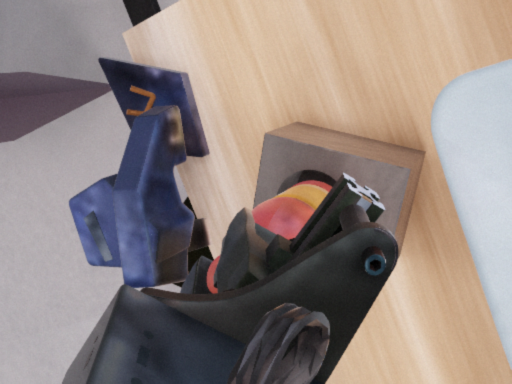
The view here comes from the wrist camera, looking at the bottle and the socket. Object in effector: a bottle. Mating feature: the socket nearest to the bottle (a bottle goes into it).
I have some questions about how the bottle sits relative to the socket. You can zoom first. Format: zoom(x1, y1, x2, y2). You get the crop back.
zoom(240, 100, 410, 270)
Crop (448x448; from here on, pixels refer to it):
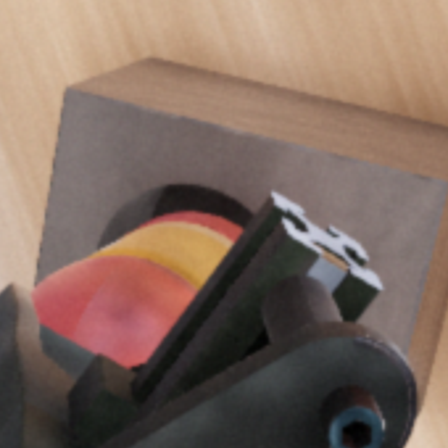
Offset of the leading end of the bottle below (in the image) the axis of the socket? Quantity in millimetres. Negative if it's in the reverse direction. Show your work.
Leading end at (193, 301), socket at (187, 283)
Gap along the axis ≈ 3.4 mm
Pushed straight in, it lands at (199, 297)
Its miss has a component of 11.9 px toward the bottom of the picture
Scale that way ≈ 5.31 px/mm
Offset = 11.9 / 5.31 = 2.2 mm
So: 2.2
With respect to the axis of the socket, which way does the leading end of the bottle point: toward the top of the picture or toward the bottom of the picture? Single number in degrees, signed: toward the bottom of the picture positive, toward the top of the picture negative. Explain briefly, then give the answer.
Leading end at (193, 301)
30 mm back along its center line: (152, 337)
If it were straight, that would be at (134, 351)
The difference has a component of 15.6 px toward the top of the picture
At about 5.92 px/mm, that's 15.6 / 5.92 = 2.6 mm
Its back end leans asin(2.6 / 30) = 5° that way, so its leading end points toward the bottom of the picture
So: 5
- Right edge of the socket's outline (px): (287, 295)
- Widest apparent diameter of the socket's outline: 204 px
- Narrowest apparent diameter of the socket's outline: 184 px
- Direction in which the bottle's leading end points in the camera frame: [0.31, -0.15, 0.94]
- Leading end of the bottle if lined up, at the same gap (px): (181, 288)
